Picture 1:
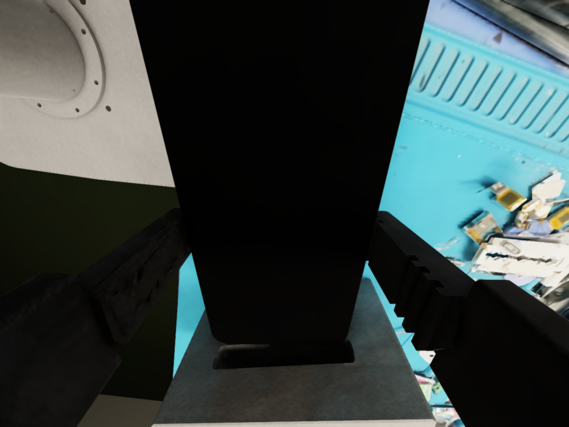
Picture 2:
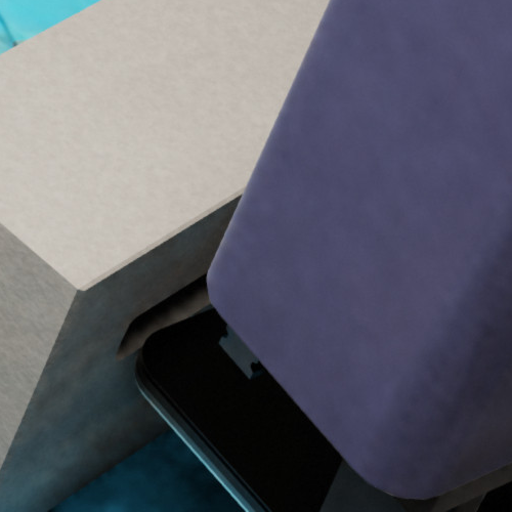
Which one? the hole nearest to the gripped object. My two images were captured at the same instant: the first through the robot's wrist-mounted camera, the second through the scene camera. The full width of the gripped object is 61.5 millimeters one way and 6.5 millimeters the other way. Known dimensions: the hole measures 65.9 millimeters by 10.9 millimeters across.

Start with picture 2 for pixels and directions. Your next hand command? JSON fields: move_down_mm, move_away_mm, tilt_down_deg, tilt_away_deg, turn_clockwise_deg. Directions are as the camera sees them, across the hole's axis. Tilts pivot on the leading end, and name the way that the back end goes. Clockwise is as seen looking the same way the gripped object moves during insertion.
{"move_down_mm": -2.8, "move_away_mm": -2.6, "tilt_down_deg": -7, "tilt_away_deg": 8, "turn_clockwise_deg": 2}
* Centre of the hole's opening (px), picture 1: (281, 353)
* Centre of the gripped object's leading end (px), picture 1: (279, 339)
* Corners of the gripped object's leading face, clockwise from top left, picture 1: (224, 332), (335, 333), (338, 346), (220, 345)
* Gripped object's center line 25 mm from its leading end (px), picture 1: (279, 303)
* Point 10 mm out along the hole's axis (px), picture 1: (277, 340)
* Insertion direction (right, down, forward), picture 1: [0.17, 0.89, 0.43]
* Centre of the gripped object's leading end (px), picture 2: (259, 296)
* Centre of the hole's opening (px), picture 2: (246, 264)
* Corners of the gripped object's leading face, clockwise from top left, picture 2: (137, 334), (384, 235), (373, 260), (126, 360)
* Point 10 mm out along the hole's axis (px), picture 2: (292, 302)
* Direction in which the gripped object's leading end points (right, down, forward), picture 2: [-0.61, -0.66, 0.43]
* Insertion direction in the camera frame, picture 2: [-0.73, -0.61, 0.30]
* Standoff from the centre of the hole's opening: 4.4 mm
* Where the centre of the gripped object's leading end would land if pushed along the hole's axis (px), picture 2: (239, 280)
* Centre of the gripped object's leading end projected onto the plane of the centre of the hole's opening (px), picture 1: (281, 345)
